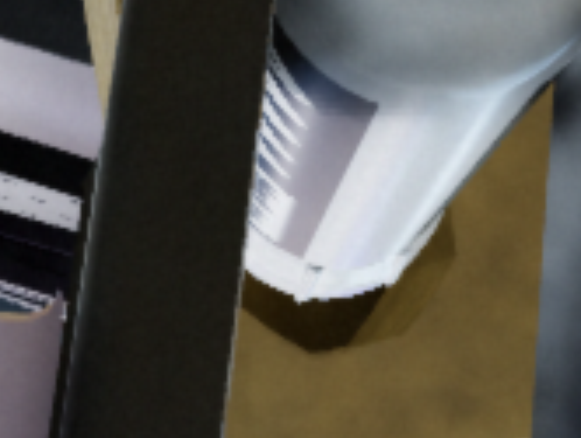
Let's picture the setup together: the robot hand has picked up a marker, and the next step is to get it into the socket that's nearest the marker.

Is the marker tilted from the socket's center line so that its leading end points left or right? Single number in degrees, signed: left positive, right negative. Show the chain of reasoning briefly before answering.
Leading end at [323, 182]
50 mm back along its center line: [380, 62]
If it were straight, that would be at [448, 103]
The difference has a component of 67.0 px left
At about 16.23 px/mm, that's 67.0 / 16.23 = 4.1 mm
Its rear end leans asin(4.1 / 50) = 5° that way, so its leading end points right
Answer: -5
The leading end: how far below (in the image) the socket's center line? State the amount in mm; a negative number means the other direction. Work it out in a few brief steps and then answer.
Leading end at [323, 182], socket at [335, 229]
Gap along the axis ≈ 35.7 mm
Pushed straight in, it lands at [267, 218]
Its miss has a component of 10.4 px toward the top of the picture
Scale that way ≈ 10.47 px/mm
Offset = 10.4 / 10.47 = 1.0 mm
Answer: -1.0
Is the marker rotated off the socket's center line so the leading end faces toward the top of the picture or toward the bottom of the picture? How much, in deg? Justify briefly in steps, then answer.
Leading end at [323, 182]
50 mm back along its center line: [380, 62]
If it were straight, that would be at [448, 103]
The difference has a component of 39.8 px toward the top of the picture
At about 16.38 px/mm, that's 39.8 / 16.38 = 2.4 mm
Its rear end leans asin(2.4 / 50) = 3° that way, so its leading end points toward the bottom of the picture
Answer: Down, 3 deg
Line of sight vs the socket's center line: 10 deg
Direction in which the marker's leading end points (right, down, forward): [-0.13, 0.15, 0.98]
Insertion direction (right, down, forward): [-0.21, 0.10, 0.97]
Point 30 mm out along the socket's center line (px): [391, 202]
